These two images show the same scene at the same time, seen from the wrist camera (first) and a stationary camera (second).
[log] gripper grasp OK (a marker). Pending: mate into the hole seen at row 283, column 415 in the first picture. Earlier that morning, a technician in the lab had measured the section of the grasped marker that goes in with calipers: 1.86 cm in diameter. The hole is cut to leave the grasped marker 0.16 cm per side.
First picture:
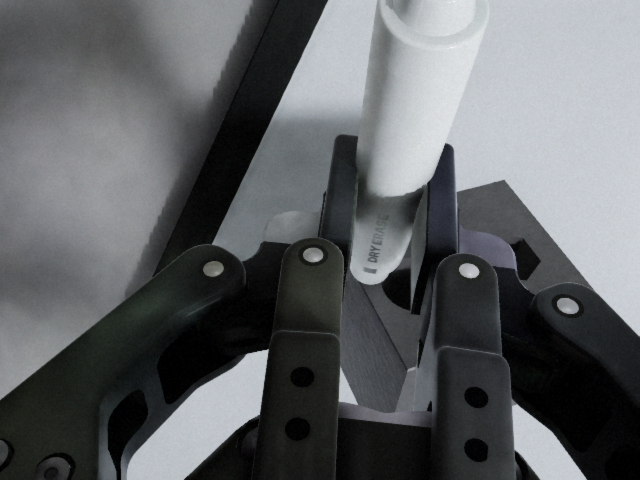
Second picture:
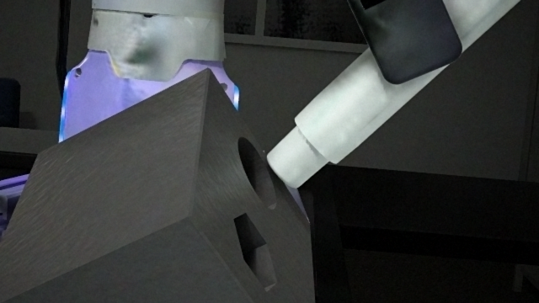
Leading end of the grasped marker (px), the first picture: (369, 266)
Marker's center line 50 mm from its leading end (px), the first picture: (387, 192)
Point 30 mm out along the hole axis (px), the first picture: (432, 220)
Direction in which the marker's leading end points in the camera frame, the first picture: [-0.02, 0.41, 0.91]
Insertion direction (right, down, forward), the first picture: [-0.06, 0.66, 0.75]
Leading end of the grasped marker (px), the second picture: (280, 172)
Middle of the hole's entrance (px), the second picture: (257, 172)
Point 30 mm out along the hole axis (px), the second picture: (355, 127)
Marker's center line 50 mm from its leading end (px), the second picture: (409, 54)
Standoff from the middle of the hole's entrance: 2.2 mm
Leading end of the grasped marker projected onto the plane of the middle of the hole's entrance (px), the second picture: (274, 175)
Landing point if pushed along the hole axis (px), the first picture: (369, 270)
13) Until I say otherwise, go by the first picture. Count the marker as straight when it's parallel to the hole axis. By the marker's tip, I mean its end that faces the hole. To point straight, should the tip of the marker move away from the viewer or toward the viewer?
toward
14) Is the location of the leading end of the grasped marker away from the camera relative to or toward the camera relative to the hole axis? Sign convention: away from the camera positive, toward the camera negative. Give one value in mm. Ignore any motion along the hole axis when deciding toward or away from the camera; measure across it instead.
1.0
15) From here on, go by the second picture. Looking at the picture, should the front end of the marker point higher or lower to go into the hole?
higher
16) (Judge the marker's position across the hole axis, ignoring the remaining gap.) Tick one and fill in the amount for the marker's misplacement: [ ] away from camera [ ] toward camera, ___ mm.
Away from camera, 15.1 mm
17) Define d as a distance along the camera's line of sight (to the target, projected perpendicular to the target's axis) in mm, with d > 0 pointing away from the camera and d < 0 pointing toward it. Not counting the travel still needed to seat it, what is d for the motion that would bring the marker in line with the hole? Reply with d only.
-15.1
